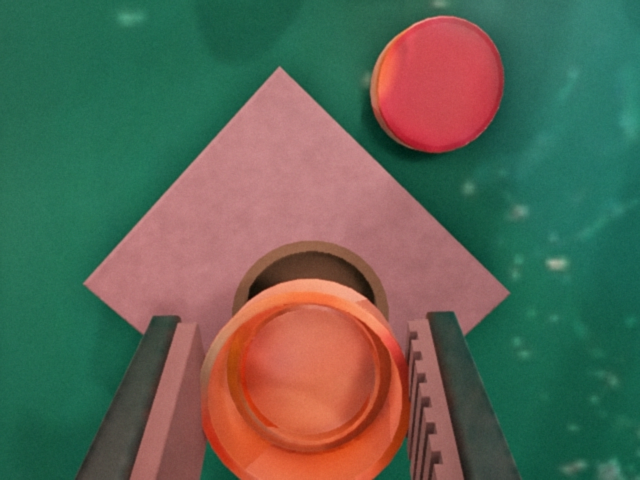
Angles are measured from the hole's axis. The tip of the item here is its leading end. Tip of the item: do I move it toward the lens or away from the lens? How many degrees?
Toward the lens, 9°
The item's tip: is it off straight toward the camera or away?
Away, by 9°.
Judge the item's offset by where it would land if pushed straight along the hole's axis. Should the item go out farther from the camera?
Yes
